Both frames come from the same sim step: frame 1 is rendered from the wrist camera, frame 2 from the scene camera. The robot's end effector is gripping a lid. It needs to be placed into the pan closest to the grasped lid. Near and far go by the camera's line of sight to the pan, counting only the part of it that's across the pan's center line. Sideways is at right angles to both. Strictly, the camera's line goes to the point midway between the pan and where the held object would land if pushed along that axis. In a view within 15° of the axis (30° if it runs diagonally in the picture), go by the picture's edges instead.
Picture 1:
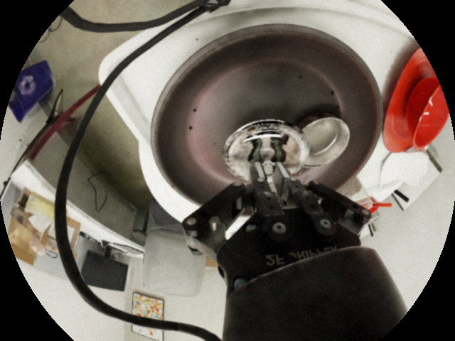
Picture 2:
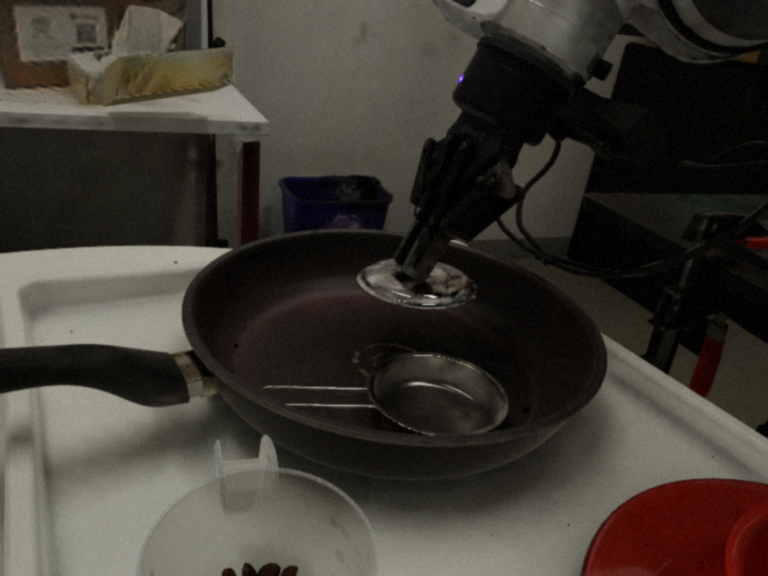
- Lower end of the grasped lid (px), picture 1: [266, 156]
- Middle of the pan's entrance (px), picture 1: [280, 167]
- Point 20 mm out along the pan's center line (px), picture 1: [284, 179]
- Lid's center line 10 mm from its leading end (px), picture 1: [267, 163]
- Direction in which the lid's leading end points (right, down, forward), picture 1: [0.07, -0.78, 0.63]
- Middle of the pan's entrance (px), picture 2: [397, 303]
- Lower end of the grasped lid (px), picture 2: [417, 283]
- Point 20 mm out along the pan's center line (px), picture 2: [400, 279]
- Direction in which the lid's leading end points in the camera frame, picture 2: [-0.08, 0.92, 0.38]
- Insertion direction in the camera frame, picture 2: [-0.12, 0.89, 0.44]
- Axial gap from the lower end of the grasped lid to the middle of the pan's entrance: 4.7 mm
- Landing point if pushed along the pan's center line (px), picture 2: [416, 288]
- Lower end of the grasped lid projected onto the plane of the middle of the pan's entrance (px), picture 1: [265, 153]

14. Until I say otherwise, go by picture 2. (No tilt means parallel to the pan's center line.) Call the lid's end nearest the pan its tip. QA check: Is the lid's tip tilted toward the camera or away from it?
The tip is tilted 4° toward the camera.

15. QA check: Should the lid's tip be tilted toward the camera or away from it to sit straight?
The tip should be tilted 4° away from the camera.

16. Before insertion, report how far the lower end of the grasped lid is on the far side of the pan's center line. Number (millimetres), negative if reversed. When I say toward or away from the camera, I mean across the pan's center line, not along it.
29.9

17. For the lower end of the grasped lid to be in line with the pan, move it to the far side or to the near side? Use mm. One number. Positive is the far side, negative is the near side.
-29.9

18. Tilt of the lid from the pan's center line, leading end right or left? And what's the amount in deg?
3° right

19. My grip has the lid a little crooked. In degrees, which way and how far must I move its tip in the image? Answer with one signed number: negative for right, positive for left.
3°
